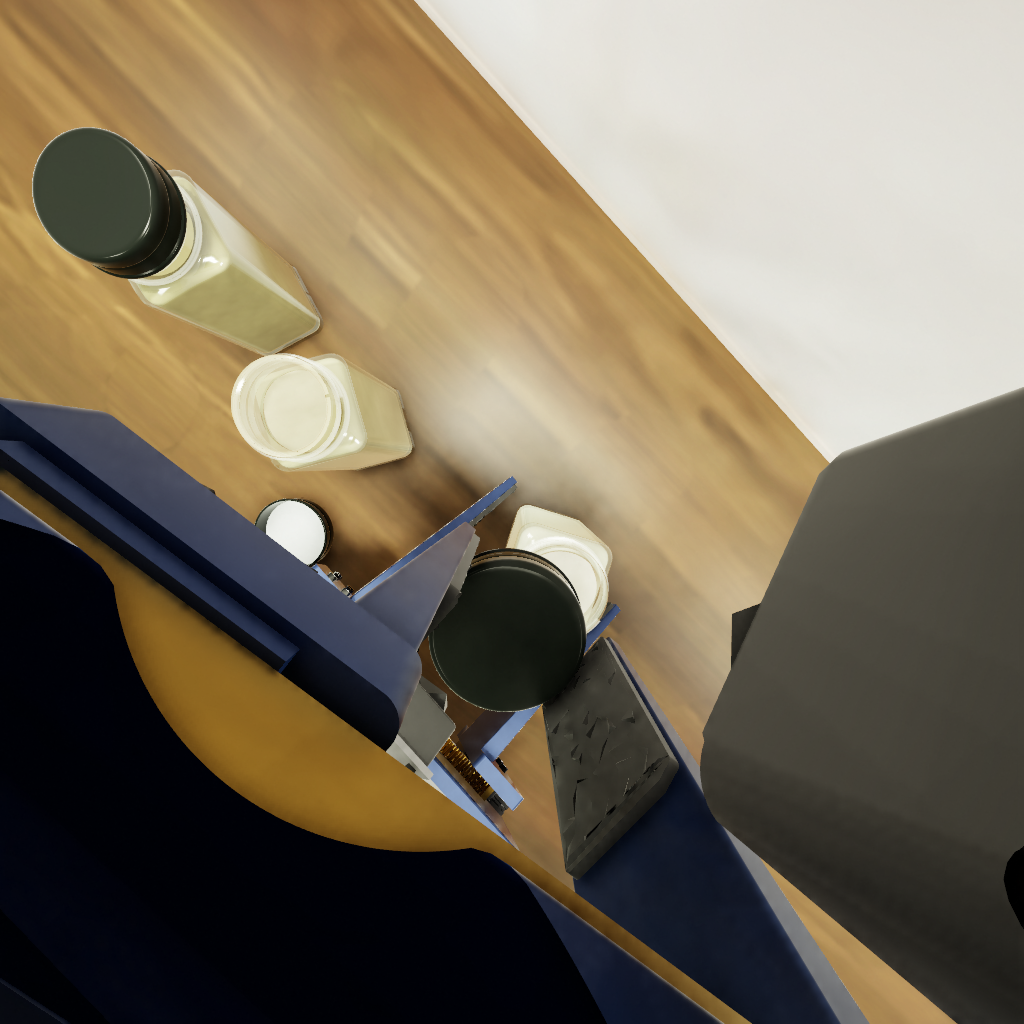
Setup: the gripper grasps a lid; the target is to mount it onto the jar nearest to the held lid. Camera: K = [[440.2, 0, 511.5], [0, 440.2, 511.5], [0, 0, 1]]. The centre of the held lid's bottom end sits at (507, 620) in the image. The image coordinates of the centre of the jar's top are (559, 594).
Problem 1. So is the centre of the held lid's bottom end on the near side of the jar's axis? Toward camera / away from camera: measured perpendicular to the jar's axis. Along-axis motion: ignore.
yes
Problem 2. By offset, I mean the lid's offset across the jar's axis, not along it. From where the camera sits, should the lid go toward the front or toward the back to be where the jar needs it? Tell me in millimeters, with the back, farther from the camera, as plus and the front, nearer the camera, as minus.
+6.4 mm
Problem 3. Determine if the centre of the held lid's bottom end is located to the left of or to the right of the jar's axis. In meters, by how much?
left, 0.0175 m
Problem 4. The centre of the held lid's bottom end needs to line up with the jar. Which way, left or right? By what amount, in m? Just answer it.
right, 0.0175 m
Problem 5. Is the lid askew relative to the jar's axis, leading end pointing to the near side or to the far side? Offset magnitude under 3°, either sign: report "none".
none
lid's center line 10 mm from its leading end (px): (507, 634)
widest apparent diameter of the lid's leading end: 149 px
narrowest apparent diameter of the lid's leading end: 143 px
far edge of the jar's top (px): (566, 641)
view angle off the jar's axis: 18°
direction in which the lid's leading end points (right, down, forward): [-0.01, -0.11, 0.99]
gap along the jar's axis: 0.0376 m
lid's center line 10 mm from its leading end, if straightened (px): (506, 634)
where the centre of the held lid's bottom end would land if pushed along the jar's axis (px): (509, 584)
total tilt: 1°
